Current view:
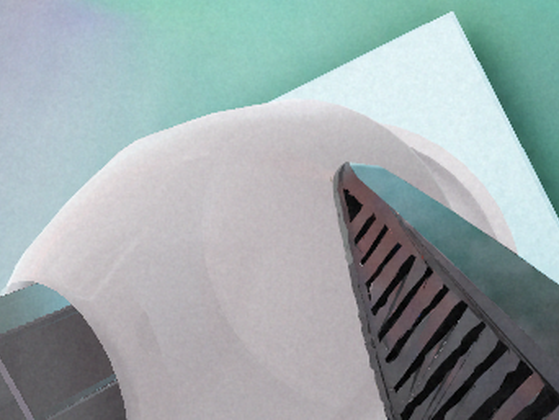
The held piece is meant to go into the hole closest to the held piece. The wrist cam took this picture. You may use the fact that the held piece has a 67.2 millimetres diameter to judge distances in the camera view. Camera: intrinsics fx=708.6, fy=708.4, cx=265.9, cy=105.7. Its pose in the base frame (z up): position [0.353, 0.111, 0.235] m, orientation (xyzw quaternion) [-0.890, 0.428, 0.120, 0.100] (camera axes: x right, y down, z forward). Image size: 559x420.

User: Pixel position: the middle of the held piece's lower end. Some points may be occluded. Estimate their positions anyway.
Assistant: (320, 254)
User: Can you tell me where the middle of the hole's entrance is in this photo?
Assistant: (350, 282)
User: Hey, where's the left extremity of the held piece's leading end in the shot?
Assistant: (204, 235)
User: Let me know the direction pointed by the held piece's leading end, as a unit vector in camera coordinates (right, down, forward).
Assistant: [0.60, -0.12, 0.79]
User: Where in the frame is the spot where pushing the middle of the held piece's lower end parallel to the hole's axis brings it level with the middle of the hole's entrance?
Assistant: (336, 246)
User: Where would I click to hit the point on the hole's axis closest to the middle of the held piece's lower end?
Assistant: (335, 295)
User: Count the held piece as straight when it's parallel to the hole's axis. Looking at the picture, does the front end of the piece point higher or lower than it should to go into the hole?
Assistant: higher
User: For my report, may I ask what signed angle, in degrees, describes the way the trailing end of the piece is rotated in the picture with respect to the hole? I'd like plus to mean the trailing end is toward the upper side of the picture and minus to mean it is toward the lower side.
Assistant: -10.2°
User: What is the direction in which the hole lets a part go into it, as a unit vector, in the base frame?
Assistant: [0.00, 0.00, -1.00]
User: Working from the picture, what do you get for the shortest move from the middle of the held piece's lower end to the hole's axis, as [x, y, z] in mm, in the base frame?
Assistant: [-4.4, -7.7, 0.0]
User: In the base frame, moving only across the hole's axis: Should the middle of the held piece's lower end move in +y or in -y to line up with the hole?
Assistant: -y
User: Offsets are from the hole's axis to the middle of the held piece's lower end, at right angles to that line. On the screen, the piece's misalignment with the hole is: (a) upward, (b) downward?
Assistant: (a) upward
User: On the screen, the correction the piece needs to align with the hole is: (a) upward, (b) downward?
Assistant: (b) downward
